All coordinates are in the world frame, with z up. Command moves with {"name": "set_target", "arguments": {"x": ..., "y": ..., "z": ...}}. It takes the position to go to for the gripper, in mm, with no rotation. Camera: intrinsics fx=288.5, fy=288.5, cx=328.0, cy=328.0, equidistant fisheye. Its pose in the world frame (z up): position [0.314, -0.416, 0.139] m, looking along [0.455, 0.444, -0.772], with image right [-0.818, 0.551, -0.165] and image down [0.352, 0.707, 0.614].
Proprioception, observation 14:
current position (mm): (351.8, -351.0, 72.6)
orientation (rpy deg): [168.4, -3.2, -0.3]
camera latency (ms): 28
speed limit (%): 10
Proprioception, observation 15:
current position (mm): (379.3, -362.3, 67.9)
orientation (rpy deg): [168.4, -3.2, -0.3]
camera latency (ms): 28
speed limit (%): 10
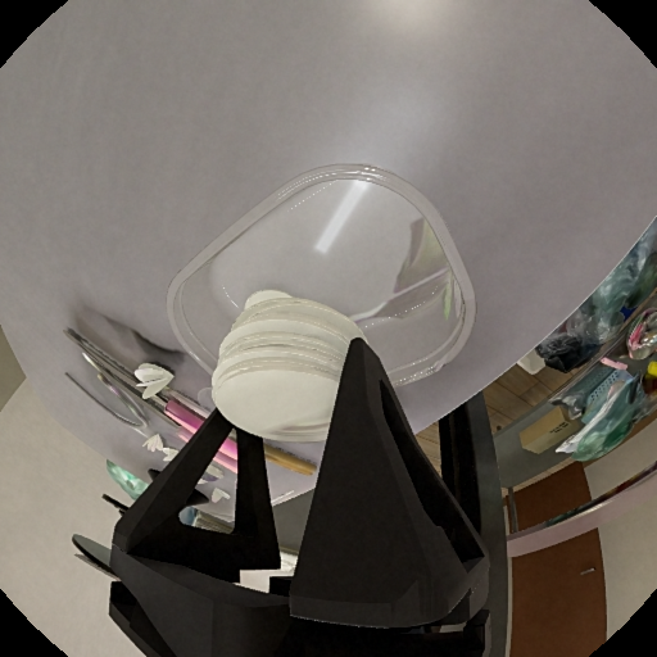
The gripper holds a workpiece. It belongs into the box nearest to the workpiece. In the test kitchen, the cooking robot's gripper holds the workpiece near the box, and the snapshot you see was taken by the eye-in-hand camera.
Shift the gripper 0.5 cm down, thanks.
{"name": "set_target", "arguments": {"x": 379.3, "y": -362.3, "z": 62.9}}
